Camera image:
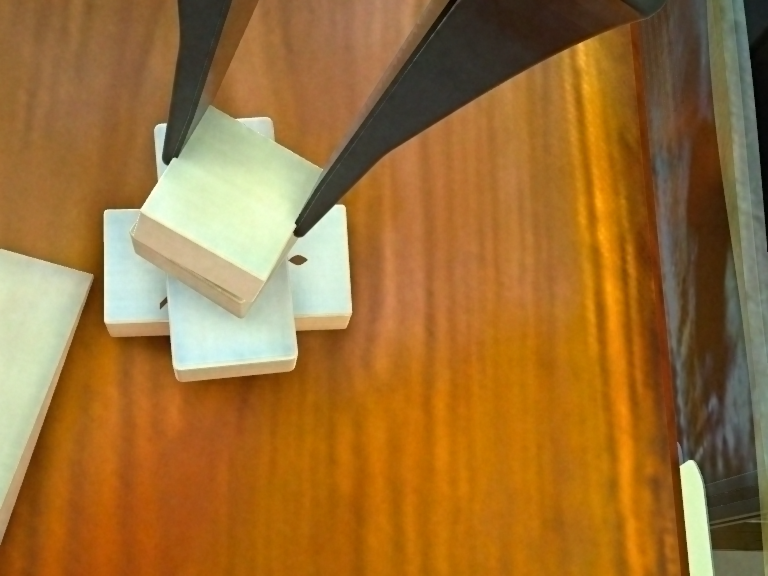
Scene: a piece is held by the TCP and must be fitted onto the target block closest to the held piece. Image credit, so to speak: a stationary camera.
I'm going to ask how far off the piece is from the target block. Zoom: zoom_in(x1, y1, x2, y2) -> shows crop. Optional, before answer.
zoom_in(70, 80, 460, 470)
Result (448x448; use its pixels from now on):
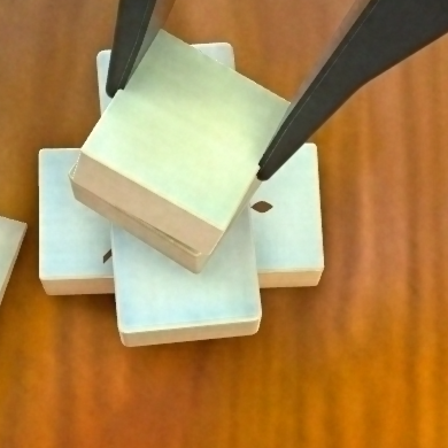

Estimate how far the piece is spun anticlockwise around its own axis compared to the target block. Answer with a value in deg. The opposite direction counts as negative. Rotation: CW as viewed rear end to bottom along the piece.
+5

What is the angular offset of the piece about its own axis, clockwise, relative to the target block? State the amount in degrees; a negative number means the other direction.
-5

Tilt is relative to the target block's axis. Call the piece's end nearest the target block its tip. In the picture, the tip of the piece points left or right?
left

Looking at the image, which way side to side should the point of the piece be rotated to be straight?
Right

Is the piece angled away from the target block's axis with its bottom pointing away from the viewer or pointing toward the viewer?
toward

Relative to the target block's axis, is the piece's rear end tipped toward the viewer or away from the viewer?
away

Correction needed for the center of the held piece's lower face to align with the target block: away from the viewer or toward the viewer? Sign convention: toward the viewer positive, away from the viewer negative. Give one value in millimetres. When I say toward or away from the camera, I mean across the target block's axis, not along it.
-3.0

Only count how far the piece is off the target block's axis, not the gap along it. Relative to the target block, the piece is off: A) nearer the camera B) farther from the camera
A

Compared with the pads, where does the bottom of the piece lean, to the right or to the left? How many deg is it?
0°
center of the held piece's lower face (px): (176, 157)
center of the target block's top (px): (175, 155)
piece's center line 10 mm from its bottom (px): (186, 136)
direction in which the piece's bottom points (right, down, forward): [-0.31, 0.34, 0.89]
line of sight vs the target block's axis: 20°
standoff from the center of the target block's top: 6.9 mm
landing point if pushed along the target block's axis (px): (176, 169)
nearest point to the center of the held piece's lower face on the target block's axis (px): (175, 142)
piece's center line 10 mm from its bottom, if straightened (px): (175, 139)
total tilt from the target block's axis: 12°
